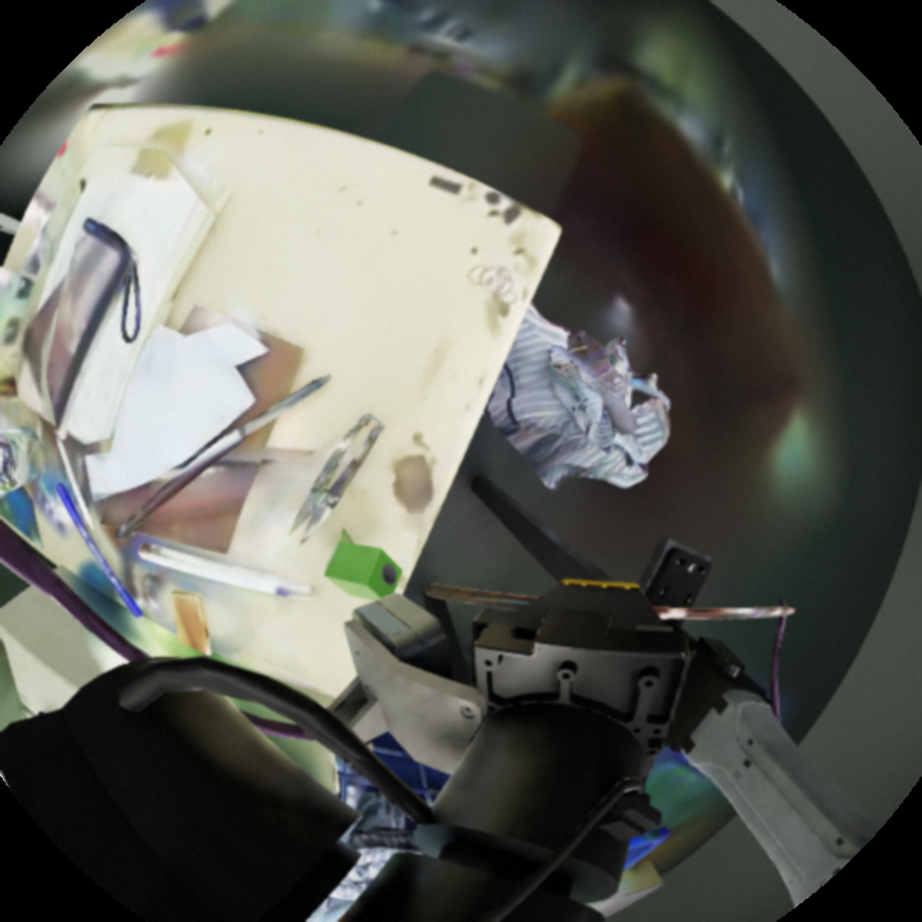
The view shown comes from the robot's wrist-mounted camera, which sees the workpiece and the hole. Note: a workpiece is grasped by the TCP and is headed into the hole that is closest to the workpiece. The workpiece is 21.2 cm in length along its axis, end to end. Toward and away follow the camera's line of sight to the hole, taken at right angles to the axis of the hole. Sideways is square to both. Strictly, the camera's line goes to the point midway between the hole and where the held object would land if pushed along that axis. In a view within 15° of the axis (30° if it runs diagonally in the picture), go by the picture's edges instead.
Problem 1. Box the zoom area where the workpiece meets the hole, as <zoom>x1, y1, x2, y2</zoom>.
<zoom>380, 510, 530, 660</zoom>
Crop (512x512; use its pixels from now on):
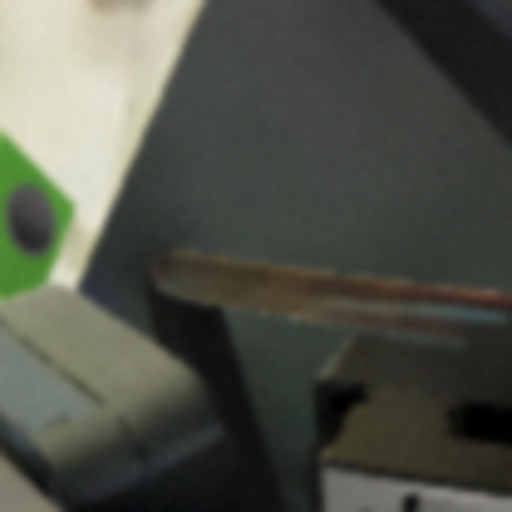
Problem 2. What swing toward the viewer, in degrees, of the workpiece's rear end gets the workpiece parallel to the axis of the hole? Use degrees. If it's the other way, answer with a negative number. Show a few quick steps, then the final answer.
If it were straight, the workpiece would be seen about 62° from end-on
It's seen about 62° from end-on
Its rear end leans 62 - 62 = 0°
Answer: 0
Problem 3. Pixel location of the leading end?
(162, 272)
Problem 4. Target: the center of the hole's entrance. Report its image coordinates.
(31, 221)
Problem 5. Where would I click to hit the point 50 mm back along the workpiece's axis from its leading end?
(429, 312)
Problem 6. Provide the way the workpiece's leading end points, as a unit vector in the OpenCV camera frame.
[-0.91, 0.00, 0.42]
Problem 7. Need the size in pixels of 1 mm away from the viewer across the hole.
2.9
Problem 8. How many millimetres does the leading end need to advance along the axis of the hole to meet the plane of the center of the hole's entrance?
28.4 mm
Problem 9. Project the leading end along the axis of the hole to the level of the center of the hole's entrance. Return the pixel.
(32, 248)
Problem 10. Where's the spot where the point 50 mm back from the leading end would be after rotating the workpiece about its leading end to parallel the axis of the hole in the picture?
(430, 311)
